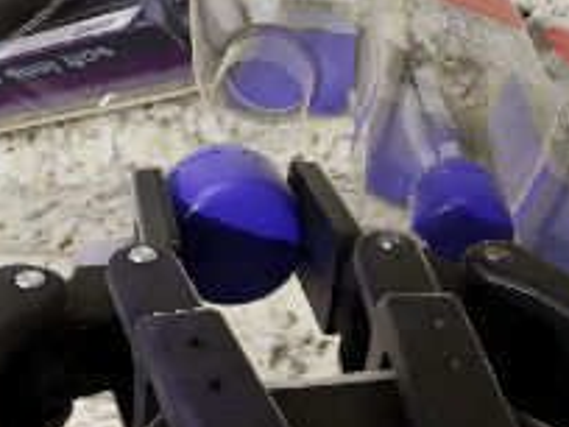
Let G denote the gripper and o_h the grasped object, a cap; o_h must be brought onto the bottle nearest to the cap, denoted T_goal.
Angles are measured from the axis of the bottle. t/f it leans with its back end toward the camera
true
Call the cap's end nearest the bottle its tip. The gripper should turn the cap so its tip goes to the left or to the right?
So the tip goes to the right.
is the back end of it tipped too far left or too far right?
right
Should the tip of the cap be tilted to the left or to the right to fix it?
The tip should be tilted to the right.
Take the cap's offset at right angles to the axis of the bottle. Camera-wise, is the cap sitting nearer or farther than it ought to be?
farther
